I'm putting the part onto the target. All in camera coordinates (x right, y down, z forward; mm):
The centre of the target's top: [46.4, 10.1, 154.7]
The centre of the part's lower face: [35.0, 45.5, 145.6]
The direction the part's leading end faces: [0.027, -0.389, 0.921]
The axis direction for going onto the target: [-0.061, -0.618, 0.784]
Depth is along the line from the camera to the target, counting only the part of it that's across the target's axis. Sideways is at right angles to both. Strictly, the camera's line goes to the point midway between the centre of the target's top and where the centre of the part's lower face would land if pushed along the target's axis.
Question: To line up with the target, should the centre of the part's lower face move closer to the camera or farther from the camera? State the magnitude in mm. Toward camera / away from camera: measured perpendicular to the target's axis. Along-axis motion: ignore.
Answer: Closer, 15.6 mm

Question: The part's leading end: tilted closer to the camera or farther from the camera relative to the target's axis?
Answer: Farther

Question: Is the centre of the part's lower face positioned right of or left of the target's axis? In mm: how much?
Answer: Left, 20.5 mm
